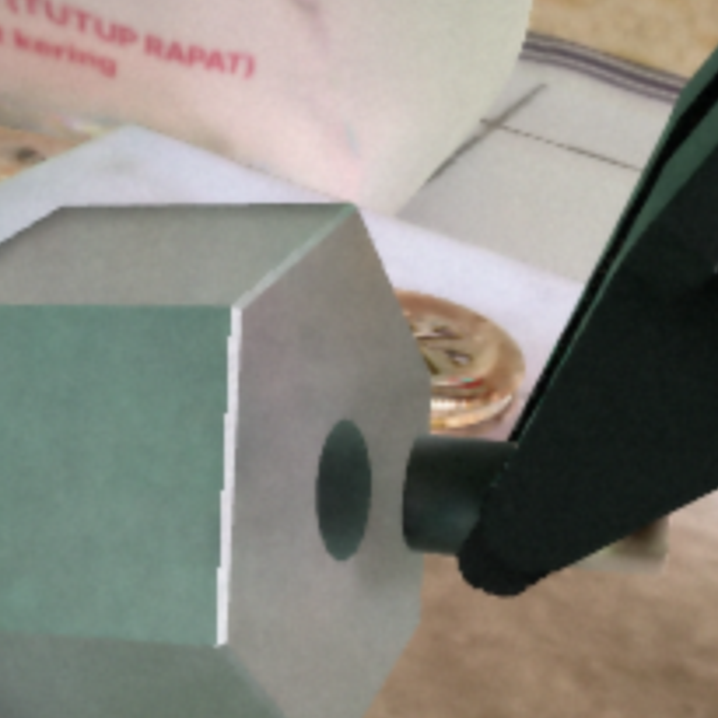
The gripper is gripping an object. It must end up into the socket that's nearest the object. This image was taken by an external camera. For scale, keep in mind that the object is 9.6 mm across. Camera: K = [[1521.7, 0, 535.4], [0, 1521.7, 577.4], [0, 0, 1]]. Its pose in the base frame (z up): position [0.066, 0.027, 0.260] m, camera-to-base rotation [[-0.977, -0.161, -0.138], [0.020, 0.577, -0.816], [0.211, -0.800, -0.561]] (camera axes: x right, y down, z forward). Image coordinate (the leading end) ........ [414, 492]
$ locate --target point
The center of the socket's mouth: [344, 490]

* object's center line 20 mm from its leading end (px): [664, 516]
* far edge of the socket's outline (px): [371, 491]
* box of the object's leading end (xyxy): [401, 433, 426, 551]
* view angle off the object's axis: 79.0 degrees
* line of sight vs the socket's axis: 67.4 degrees
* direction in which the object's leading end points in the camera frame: [-0.99, -0.10, 0.11]
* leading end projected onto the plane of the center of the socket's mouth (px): [346, 489]
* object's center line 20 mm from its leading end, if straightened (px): [660, 503]
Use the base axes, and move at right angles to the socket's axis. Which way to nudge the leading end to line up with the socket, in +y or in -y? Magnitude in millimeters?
+y, 0.3 mm
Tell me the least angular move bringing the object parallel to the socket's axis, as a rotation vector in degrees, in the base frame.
[0, 7, -6]
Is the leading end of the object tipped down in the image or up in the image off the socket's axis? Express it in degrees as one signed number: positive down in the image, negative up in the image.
-2.9
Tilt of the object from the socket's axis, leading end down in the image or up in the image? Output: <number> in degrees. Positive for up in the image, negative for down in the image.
2.9
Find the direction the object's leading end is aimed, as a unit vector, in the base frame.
[0.97, -0.16, -0.19]
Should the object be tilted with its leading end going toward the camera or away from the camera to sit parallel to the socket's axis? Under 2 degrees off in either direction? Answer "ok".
away
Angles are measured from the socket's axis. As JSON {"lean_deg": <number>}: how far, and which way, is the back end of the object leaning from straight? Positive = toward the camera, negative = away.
{"lean_deg": -9.0}
